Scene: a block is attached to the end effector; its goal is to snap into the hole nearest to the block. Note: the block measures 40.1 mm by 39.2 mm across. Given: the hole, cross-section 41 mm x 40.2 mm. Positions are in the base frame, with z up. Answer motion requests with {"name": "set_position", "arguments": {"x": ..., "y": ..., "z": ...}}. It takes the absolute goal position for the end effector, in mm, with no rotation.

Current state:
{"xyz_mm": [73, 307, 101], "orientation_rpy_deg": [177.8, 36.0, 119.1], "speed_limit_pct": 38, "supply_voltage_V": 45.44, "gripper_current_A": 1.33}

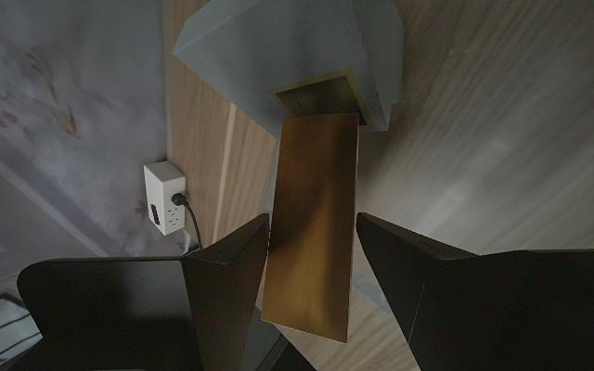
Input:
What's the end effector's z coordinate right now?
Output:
101
